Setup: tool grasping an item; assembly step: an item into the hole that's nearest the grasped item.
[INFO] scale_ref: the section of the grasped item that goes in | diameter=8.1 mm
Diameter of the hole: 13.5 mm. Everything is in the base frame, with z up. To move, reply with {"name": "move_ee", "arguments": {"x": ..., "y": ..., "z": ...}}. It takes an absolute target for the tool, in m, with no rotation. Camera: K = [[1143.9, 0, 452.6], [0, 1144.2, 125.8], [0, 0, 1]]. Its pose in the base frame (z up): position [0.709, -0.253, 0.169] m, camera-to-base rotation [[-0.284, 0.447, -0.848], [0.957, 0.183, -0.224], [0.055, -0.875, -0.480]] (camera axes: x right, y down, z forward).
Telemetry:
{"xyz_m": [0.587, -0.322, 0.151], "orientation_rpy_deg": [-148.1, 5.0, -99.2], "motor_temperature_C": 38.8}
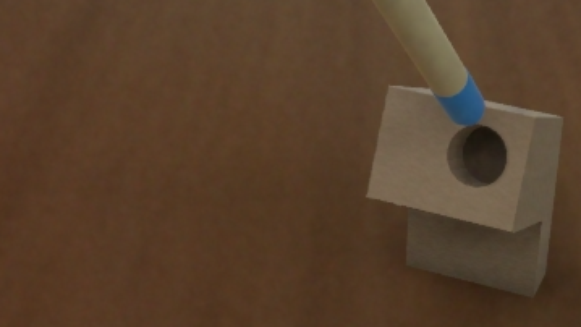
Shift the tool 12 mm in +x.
{"name": "move_ee", "arguments": {"x": 0.599, "y": -0.322, "z": 0.151}}

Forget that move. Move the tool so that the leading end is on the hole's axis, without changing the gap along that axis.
{"name": "move_ee", "arguments": {"x": 0.591, "y": -0.322, "z": 0.143}}

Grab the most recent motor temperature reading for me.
38.8 C
